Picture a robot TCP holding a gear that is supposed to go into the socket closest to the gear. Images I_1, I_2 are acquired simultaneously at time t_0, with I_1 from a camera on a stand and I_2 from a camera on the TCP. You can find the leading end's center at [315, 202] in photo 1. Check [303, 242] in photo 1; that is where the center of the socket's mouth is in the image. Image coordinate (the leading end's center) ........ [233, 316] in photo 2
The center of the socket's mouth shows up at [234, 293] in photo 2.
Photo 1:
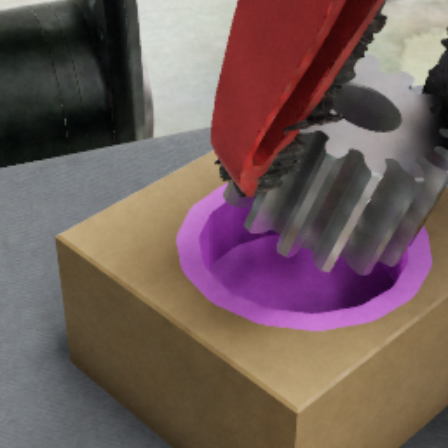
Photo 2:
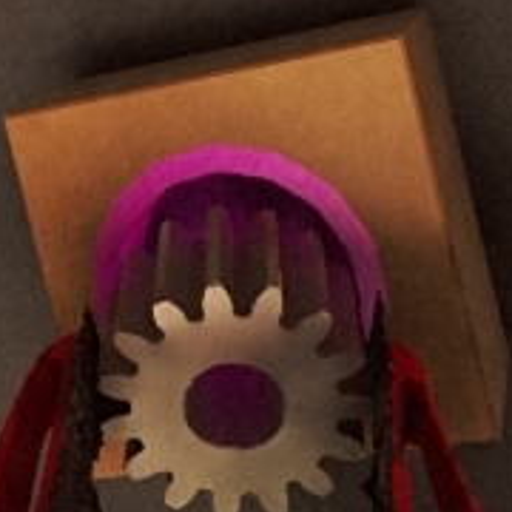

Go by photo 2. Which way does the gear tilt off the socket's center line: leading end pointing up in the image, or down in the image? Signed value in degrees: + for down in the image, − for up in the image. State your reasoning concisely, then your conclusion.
Leading end at [233, 316]
20 mm back along its center line: [234, 387]
If it were straight, that would be at [202, 361]
The difference has a component of 23.9 px down in the image
At about 6.2 px/mm, that's 23.9 / 6.2 = 3.9 mm
Its back end leans asin(3.9 / 20) = 11° that way, so its leading end points up in the image
=> -11

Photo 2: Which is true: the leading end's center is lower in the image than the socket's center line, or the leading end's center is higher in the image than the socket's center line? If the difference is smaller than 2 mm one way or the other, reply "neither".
neither

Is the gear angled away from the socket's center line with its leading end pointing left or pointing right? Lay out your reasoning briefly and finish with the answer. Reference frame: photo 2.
Leading end at [233, 316]
20 mm back along its center line: [234, 387]
If it were straight, that would be at [202, 361]
The difference has a component of 30.9 px right
At about 6.34 px/mm, that's 30.9 / 6.34 = 4.9 mm
Its back end leans asin(4.9 / 20) = 14° that way, so its leading end points left
=> Left

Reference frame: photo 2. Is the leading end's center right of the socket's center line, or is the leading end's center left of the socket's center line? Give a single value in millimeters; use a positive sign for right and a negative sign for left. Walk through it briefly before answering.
Leading end at [233, 316], socket at [234, 293]
Gap along the axis ≈ 10.0 mm
Pushed straight in, it lands at [247, 297]
Its miss has a component of 12.8 px right
Scale that way ≈ 5.55 px/mm
Offset = 12.8 / 5.55 = 2.3 mm
=> +2.3
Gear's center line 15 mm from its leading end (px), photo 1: [343, 146]
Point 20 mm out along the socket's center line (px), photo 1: [308, 164]
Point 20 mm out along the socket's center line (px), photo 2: [204, 334]
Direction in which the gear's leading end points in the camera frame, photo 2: [0.08, -0.30, 0.95]
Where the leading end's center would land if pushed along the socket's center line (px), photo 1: [313, 240]

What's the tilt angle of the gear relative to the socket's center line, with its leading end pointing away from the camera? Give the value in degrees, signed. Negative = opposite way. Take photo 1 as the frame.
+1

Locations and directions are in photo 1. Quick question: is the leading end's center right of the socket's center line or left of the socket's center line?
Right

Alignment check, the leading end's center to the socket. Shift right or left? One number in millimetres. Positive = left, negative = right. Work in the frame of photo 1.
+2.1
